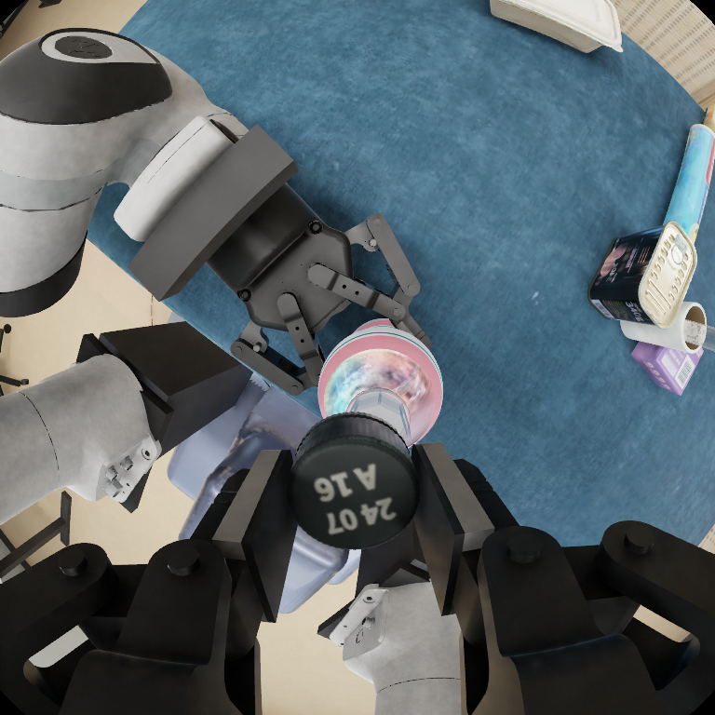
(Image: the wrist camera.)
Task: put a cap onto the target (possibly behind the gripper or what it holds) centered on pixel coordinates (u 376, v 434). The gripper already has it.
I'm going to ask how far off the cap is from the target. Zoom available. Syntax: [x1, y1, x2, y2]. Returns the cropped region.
[300, 320, 500, 520]
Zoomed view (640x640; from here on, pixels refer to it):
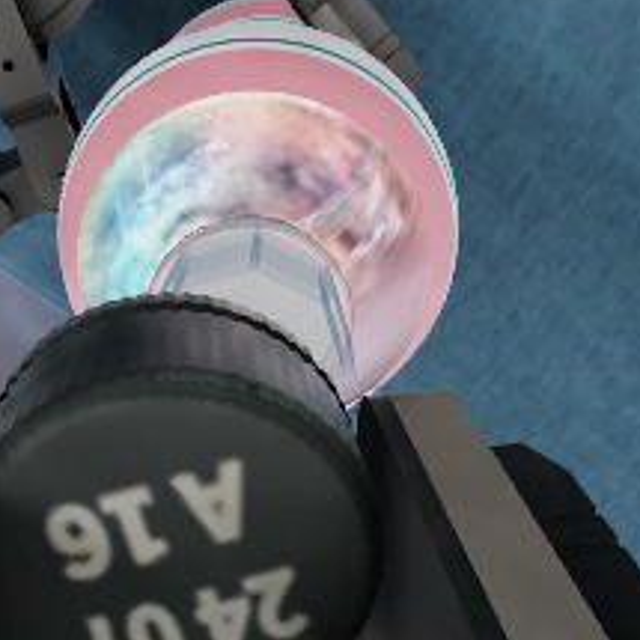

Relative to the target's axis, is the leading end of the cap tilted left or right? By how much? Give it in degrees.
left, 6°

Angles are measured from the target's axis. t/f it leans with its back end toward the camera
true

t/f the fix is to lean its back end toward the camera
false

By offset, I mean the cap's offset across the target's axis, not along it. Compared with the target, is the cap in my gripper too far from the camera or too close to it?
It's too close to the camera.

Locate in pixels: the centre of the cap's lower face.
(169, 466)

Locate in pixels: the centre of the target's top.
(244, 365)

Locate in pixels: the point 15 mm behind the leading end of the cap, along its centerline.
(171, 551)

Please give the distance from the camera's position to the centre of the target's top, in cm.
12.5 cm

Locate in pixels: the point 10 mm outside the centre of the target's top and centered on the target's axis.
(240, 400)

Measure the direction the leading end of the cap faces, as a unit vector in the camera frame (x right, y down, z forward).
[-0.02, -0.10, 0.99]

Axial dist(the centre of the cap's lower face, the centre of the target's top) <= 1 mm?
no

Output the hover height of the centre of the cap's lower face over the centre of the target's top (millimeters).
34 mm

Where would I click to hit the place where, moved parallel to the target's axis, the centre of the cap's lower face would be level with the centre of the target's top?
(202, 327)

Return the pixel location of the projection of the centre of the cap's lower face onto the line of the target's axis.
(226, 514)
